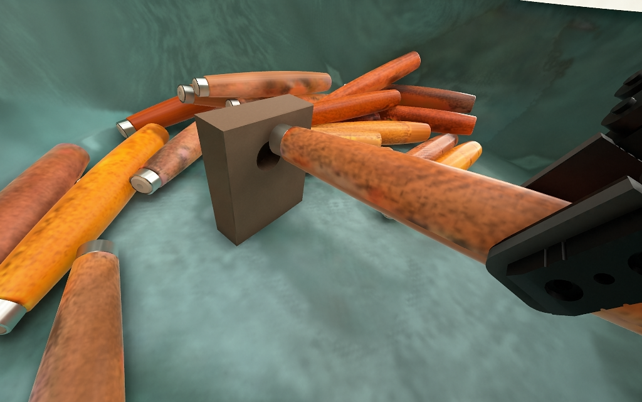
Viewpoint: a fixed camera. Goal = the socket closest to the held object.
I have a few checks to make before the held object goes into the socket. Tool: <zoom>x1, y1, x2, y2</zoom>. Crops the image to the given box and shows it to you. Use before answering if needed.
<zoom>240, 80, 400, 240</zoom>
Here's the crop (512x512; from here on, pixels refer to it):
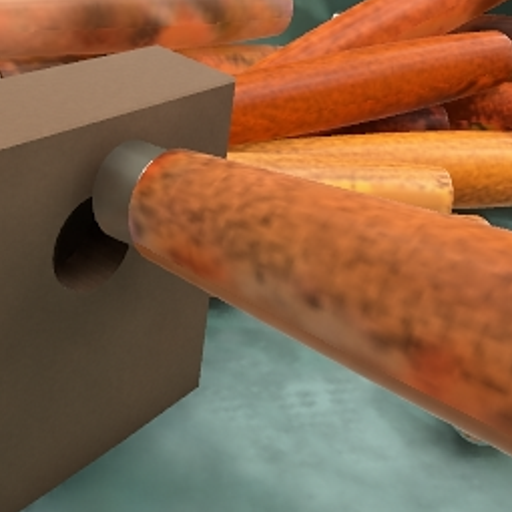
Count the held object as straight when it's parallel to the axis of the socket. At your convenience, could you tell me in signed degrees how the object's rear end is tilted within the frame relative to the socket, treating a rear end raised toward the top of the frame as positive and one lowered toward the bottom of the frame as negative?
+4.6°
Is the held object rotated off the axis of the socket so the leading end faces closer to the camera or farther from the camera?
farther
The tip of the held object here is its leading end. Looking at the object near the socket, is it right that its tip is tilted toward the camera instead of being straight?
No
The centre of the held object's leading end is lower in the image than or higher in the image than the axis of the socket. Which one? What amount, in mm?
11.3 mm higher
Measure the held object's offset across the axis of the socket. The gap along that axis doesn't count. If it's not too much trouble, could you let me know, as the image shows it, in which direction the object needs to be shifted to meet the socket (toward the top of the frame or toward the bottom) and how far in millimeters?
Toward the bottom of the frame, 11.3 mm
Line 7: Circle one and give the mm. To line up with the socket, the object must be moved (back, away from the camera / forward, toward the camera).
Back, away from the camera, 2.5 mm
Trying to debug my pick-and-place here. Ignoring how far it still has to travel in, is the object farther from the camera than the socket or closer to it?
Closer
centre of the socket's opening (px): (94, 244)
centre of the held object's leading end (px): (122, 187)
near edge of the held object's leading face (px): (92, 168)
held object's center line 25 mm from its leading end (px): (232, 230)
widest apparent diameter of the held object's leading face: 98 px
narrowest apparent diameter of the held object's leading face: 67 px
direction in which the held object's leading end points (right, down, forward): [-0.79, -0.40, 0.46]
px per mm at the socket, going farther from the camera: 3.6
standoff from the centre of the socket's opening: 1.8 mm
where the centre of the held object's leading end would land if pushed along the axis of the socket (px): (115, 183)
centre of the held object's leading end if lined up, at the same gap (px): (101, 248)
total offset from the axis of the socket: 11.6 mm
